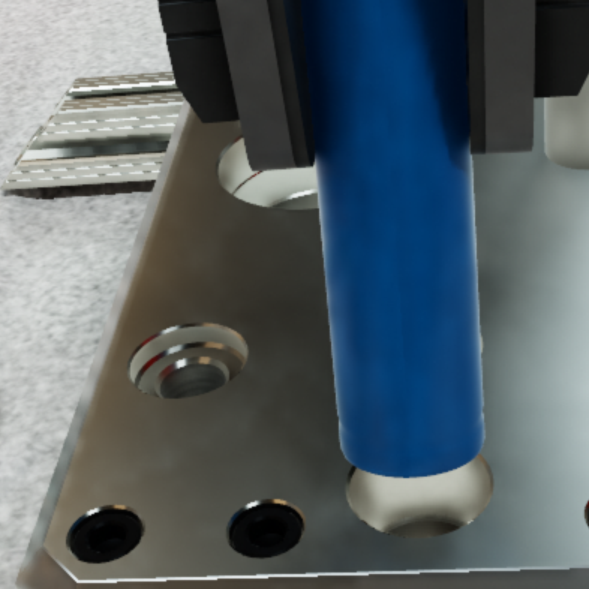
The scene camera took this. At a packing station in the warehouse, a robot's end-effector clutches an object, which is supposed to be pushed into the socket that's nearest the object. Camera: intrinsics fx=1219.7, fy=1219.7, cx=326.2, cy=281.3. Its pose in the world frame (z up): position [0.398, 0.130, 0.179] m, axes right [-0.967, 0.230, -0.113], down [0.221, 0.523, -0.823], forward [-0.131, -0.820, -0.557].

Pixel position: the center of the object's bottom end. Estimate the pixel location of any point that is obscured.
[412, 445]
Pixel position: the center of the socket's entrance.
[419, 483]
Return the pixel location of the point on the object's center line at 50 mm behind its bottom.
[385, 46]
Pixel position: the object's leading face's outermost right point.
[484, 441]
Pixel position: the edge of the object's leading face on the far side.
[409, 414]
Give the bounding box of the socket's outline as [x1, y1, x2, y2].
[349, 436, 488, 536]
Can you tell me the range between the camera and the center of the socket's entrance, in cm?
16.2 cm
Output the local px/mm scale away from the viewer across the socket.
5.3
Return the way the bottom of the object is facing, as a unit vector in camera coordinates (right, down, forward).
[0.08, 0.94, 0.33]
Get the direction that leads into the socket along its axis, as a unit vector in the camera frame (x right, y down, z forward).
[0.11, 0.82, 0.56]
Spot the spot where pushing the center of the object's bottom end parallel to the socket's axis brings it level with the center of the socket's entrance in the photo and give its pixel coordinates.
[417, 494]
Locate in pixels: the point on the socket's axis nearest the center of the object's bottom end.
[414, 435]
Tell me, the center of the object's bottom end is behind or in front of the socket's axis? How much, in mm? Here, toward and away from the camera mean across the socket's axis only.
in front, 2.0 mm
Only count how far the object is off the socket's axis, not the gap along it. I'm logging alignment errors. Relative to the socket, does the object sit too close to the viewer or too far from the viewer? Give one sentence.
It sits too close to the viewer.
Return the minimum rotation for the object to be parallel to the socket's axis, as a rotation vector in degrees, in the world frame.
[-14, 5, 0]
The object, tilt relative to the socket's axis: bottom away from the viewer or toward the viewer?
toward
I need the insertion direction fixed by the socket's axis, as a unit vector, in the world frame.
[0.00, 0.00, -1.00]
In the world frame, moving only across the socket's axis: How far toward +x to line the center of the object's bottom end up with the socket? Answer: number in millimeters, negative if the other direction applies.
-0.8
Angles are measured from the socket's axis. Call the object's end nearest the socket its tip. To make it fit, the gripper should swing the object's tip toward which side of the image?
Right
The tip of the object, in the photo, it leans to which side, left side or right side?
left
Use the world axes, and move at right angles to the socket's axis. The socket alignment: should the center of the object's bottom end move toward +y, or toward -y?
-y
